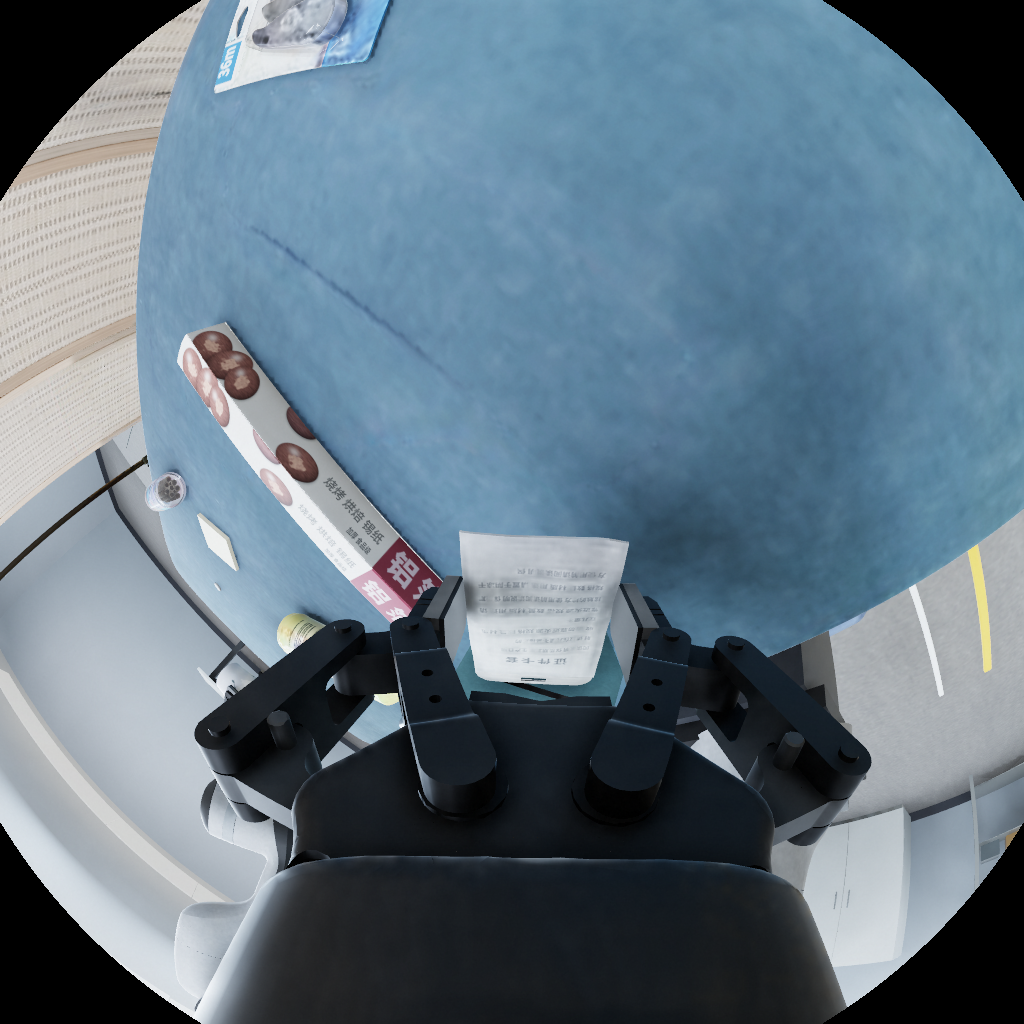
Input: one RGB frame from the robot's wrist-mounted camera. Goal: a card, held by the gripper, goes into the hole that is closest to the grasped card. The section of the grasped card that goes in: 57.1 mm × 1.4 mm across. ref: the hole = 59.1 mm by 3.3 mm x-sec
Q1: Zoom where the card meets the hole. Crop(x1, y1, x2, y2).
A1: crop(360, 470, 610, 720)
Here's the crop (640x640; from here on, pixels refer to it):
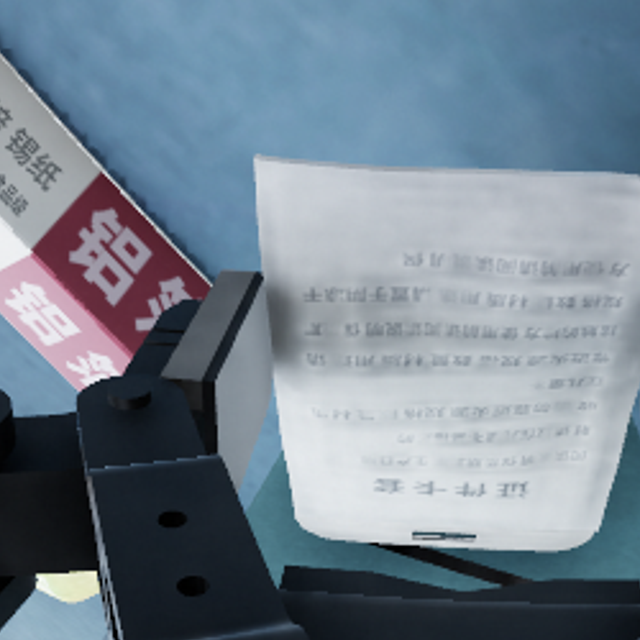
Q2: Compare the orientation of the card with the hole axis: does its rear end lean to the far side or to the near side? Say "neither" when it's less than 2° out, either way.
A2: neither
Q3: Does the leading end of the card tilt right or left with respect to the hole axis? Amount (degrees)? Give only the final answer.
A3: 1° left
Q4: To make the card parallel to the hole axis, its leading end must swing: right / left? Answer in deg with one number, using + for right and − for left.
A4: +1
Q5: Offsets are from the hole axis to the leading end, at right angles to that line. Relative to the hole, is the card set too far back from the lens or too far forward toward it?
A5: Too far forward toward the lens, 1.9 mm.
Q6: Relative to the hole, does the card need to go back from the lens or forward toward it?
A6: Back from the lens, 1.9 mm.
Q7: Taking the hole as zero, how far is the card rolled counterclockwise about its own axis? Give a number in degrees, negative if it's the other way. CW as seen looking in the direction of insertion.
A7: +18
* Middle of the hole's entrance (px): [443, 560]
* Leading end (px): [444, 545]
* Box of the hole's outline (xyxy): [309, 515, 585, 603]
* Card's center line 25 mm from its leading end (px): [449, 478]
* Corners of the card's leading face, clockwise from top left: [322, 535], [567, 547], [567, 552], [321, 539]
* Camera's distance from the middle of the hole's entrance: 22.0 cm
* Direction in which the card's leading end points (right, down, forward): [0.01, 0.79, 0.61]
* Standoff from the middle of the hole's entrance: 9.8 mm
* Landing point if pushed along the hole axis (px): [443, 568]
